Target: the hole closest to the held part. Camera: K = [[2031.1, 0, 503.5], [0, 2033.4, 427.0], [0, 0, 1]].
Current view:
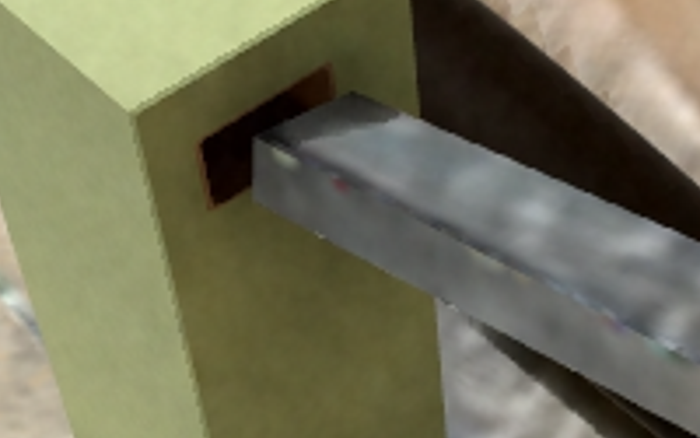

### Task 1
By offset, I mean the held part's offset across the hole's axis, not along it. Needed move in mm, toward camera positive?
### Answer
1.0 mm
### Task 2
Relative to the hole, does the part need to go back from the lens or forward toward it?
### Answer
Forward toward the lens, 1.0 mm.
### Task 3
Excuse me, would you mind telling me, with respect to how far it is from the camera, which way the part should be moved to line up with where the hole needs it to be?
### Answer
Nearer the camera
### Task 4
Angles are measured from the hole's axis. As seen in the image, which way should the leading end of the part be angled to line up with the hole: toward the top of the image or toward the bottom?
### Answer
top
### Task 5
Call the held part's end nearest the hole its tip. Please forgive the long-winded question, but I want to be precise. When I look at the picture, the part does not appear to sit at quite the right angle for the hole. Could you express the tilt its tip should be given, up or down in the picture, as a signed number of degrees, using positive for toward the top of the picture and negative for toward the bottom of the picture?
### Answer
+11°
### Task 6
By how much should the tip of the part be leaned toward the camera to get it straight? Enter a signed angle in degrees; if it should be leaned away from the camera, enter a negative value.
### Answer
-4°
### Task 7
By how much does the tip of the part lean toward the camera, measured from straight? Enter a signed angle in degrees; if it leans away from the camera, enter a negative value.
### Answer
4°
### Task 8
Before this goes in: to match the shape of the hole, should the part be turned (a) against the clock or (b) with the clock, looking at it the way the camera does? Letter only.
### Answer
a
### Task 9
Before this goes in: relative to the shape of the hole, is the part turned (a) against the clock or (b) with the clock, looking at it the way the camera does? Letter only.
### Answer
b
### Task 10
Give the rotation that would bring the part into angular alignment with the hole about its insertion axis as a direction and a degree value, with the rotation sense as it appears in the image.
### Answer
anticlockwise 14 deg
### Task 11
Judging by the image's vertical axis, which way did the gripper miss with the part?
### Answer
Up
